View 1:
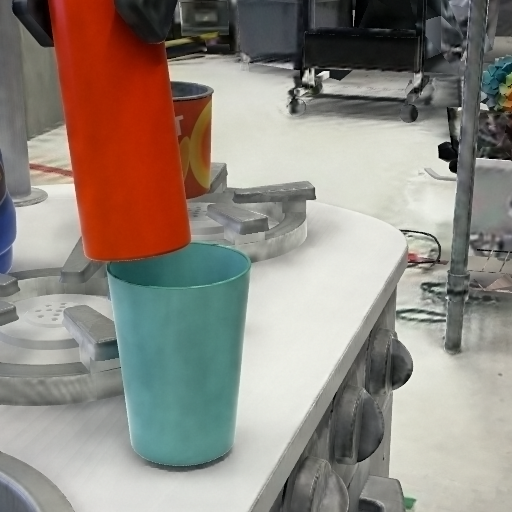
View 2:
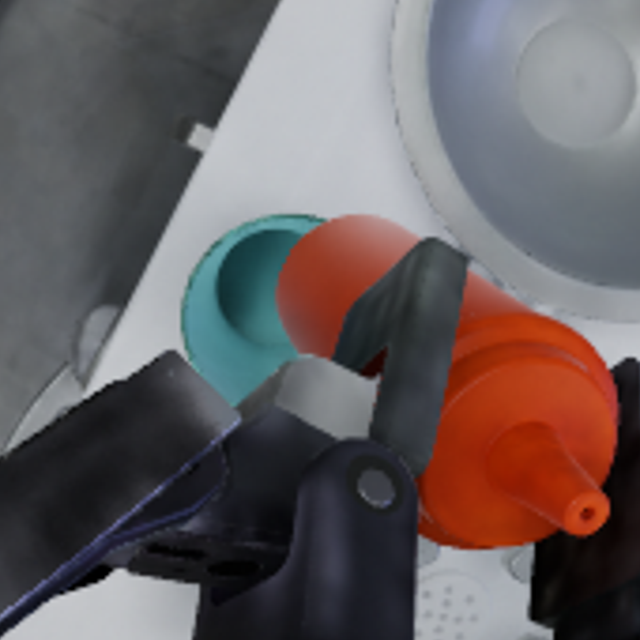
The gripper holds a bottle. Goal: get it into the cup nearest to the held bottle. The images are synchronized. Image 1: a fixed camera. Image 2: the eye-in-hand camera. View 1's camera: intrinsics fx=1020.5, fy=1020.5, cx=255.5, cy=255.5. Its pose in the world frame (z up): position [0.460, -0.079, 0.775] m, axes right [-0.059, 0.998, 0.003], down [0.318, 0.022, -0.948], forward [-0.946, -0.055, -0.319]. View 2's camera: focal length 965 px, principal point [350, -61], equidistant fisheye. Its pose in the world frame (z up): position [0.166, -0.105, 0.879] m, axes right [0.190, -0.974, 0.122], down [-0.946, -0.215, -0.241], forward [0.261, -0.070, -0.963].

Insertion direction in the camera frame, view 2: [-0.12, 0.24, 0.96]
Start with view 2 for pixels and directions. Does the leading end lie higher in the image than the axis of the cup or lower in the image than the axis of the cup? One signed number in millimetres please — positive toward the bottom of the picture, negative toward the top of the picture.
-7.5
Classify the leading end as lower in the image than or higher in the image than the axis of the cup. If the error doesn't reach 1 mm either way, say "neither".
Higher
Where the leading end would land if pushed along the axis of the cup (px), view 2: [351, 287]
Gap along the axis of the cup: 7.9 mm
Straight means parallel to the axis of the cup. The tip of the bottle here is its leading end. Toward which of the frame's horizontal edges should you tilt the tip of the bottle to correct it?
Toward the bottom edge
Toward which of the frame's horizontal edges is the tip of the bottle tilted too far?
Toward the top edge
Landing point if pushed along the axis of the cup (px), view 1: [139, 272]
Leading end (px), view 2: [355, 291]
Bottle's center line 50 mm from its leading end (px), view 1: [117, 95]
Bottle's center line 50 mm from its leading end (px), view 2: [423, 361]
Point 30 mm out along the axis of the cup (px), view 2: [300, 343]
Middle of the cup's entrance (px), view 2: [290, 320]
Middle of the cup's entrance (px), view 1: [179, 263]
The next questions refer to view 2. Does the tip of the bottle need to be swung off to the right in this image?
Yes.
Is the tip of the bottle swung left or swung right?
It's swung left.
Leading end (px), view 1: [138, 249]
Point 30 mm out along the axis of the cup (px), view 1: [177, 176]
